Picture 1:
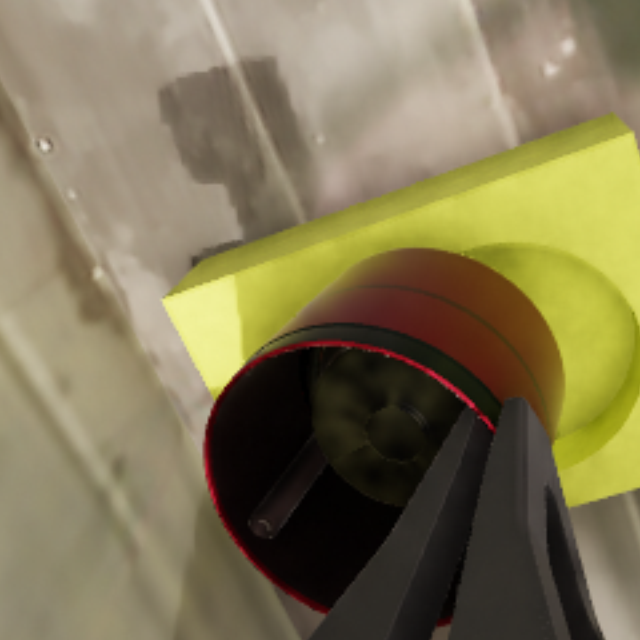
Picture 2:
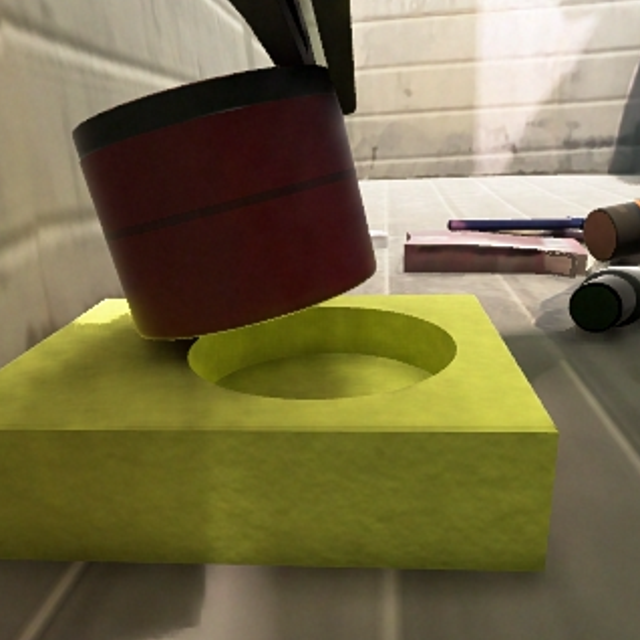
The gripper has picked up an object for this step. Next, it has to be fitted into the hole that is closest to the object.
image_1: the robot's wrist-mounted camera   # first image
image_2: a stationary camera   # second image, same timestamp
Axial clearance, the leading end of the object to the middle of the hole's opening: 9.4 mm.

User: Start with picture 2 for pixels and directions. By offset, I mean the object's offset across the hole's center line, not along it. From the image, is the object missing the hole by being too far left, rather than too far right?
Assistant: Yes

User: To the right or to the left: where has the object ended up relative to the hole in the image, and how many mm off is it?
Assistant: To the left, 15.9 mm

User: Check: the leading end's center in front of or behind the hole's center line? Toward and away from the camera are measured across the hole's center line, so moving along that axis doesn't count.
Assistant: behind

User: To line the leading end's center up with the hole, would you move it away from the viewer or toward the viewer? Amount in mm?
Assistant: toward, 12.5 mm

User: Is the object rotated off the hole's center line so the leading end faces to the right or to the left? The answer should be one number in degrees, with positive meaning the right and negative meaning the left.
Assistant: 12

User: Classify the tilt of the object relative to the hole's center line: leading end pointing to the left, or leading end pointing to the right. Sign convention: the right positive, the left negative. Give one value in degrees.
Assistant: 12

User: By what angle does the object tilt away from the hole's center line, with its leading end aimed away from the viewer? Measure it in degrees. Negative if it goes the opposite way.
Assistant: -5
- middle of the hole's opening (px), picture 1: (512, 367)
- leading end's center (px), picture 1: (433, 370)
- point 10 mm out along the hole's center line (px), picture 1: (513, 385)
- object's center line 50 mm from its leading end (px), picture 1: (358, 494)
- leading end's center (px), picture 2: (259, 298)
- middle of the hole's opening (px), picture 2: (322, 343)
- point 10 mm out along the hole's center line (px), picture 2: (320, 306)
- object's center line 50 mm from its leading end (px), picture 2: (205, 107)
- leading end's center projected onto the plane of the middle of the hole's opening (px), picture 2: (261, 331)
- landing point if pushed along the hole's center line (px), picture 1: (435, 354)

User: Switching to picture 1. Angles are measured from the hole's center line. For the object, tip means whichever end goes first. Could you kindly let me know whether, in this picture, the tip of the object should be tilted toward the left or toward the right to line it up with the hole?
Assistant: The tip should be tilted toward the left.

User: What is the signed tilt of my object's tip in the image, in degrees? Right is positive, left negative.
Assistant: 13°

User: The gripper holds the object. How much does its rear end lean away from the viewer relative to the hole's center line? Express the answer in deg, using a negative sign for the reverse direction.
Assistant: 2

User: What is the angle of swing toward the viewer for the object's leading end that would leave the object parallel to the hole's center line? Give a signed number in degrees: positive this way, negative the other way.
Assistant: -2
